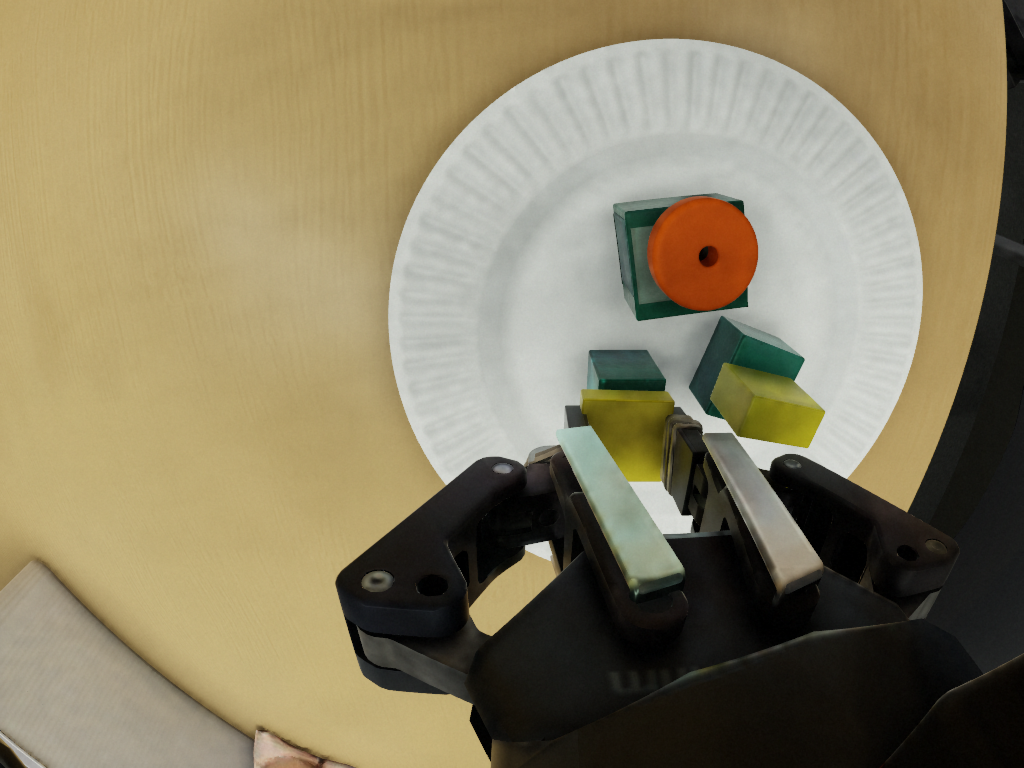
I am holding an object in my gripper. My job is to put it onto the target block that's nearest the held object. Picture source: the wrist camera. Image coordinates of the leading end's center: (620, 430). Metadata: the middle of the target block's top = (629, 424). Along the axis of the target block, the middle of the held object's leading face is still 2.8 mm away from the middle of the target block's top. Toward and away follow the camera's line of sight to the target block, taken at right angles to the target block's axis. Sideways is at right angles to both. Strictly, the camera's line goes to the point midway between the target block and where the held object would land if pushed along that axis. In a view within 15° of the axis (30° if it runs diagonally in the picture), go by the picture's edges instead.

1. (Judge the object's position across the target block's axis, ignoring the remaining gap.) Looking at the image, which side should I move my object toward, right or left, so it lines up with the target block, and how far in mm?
Right, 3.6 mm

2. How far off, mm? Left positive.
3.6 mm

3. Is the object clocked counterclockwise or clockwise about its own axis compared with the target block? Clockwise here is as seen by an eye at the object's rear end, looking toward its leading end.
Clockwise

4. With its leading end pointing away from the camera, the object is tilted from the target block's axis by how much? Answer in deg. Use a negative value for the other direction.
+4.8

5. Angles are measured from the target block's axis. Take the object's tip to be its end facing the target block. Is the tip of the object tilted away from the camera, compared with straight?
Yes

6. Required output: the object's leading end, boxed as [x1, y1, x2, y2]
[574, 388, 668, 469]

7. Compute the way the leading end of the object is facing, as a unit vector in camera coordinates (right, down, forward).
[0.04, -0.36, 0.93]

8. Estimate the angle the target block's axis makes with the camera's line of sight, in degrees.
32.6 degrees

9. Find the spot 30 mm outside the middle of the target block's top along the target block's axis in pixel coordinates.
(647, 472)

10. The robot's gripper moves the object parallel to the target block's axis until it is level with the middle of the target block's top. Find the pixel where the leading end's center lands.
(619, 426)
